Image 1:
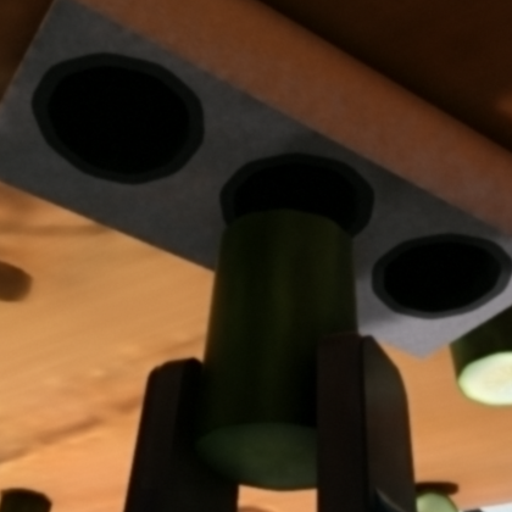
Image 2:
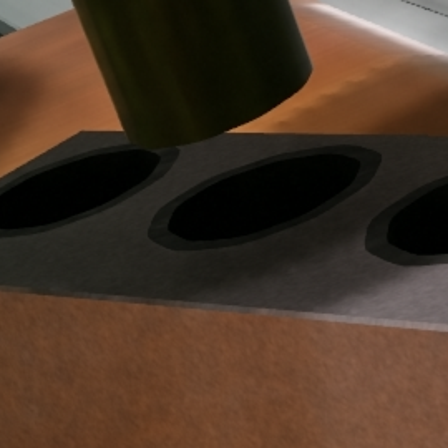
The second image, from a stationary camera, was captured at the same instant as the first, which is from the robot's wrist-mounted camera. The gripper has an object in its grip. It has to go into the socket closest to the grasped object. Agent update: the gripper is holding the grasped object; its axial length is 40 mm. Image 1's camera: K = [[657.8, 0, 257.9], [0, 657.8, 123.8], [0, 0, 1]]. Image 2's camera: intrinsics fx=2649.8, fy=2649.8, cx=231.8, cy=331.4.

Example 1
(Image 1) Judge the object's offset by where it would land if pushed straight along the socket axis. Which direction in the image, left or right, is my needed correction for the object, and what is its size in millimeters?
Right, 2.4 mm
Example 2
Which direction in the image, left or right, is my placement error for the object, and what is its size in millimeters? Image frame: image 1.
Left, 2.4 mm
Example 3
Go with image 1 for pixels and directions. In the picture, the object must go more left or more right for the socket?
More right
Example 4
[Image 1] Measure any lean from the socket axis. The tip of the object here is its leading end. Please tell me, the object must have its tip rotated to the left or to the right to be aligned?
To the left.
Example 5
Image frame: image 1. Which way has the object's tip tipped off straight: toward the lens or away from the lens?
Toward the lens, by 2°.
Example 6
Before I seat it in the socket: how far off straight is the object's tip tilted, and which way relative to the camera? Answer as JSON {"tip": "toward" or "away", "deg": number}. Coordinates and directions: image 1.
{"tip": "toward", "deg": 2}
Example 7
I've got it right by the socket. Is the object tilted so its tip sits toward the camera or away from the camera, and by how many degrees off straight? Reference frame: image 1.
Tip toward the camera, 2°
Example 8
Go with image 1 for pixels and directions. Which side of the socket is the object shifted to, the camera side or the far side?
The camera side, 2.2 mm.
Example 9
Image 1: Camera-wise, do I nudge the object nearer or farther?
farther
